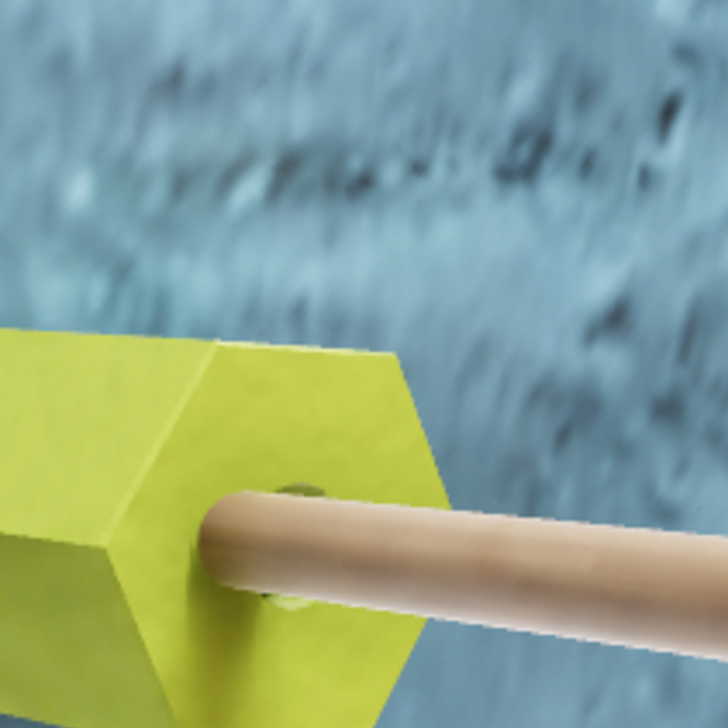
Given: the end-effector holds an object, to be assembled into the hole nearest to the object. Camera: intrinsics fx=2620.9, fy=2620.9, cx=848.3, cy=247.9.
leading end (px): (236, 539)
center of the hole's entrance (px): (296, 546)
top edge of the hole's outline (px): (306, 482)
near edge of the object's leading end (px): (193, 533)
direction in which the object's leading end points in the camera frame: [-0.67, 0.02, 0.74]
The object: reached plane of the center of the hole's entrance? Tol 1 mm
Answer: yes
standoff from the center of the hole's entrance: 0.7 mm
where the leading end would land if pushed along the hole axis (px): (230, 538)
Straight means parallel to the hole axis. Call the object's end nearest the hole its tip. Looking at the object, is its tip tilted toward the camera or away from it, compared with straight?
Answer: away
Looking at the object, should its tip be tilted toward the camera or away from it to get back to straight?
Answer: toward
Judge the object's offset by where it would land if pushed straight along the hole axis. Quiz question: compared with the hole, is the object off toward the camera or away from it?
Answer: Toward it
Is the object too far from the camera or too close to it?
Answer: Too close to the camera, by 6.1 mm.
